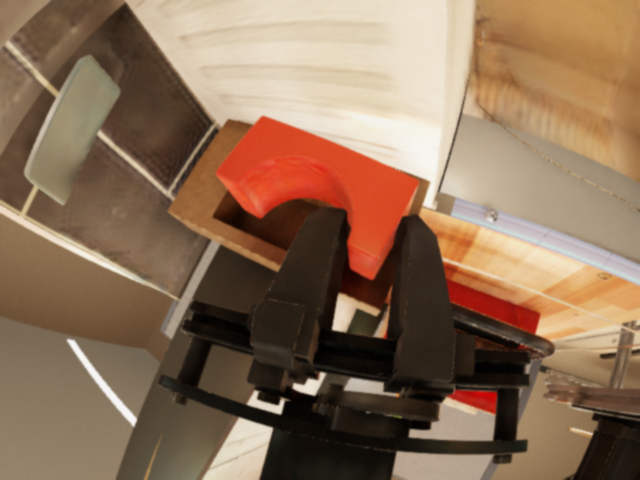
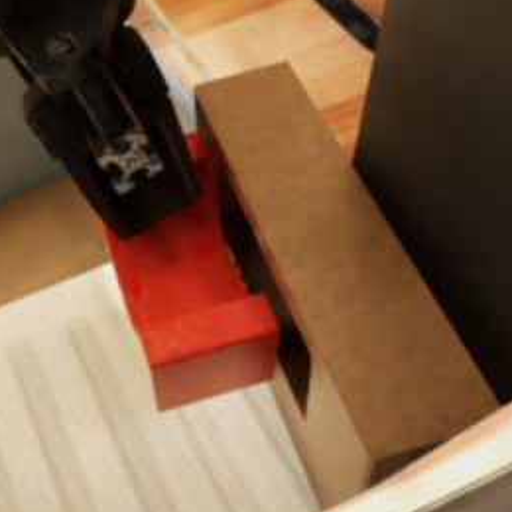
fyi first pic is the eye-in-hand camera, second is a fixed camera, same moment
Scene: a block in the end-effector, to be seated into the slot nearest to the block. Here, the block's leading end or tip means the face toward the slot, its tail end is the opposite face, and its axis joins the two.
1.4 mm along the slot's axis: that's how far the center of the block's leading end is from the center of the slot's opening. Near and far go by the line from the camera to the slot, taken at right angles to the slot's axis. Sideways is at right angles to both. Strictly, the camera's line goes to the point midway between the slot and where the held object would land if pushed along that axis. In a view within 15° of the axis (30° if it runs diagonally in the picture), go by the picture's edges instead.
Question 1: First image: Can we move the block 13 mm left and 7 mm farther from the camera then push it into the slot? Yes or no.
No. Roll the block 6° counterclockwise, as seen from its tail end. Then make that move, and slide it straight in.
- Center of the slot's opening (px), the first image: (286, 212)
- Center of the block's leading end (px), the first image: (321, 213)
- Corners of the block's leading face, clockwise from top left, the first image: (280, 158), (406, 219), (372, 281), (243, 209)
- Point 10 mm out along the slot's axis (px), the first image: (280, 202)
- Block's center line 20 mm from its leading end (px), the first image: (314, 189)
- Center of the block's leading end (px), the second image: (234, 251)
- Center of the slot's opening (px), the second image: (258, 282)
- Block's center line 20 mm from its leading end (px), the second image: (158, 273)
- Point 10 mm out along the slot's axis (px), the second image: (218, 293)
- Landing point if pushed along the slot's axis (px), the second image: (239, 250)
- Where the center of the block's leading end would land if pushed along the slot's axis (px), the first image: (322, 214)
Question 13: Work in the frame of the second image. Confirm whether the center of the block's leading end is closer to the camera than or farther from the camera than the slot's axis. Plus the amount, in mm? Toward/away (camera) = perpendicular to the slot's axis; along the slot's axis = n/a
12 mm farther
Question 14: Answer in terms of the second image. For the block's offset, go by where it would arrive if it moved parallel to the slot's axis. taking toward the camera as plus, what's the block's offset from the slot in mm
-12 mm
